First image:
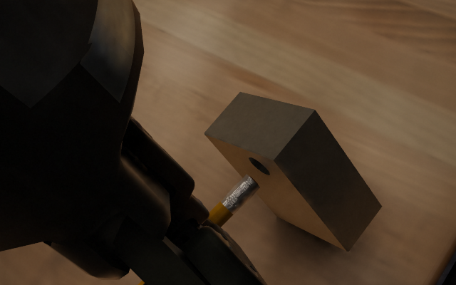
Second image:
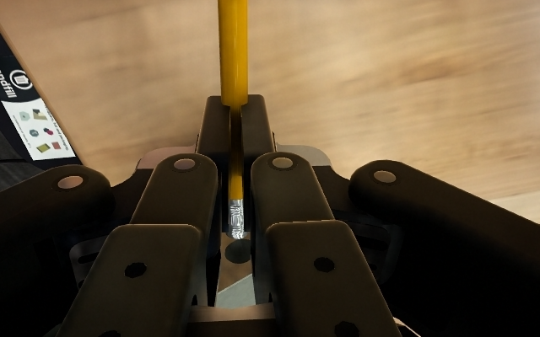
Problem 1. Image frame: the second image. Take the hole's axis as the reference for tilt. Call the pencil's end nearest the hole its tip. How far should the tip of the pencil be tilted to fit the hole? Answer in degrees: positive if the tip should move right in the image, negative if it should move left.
+11°

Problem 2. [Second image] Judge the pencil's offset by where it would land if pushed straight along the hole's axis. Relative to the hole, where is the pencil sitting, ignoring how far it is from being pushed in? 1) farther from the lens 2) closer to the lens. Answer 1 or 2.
1

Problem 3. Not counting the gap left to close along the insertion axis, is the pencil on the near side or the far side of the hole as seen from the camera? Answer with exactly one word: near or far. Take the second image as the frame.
far

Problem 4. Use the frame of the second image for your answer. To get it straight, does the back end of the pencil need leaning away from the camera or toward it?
Toward the camera

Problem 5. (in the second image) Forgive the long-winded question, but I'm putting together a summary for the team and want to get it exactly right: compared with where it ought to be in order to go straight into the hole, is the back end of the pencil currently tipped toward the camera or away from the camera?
Away
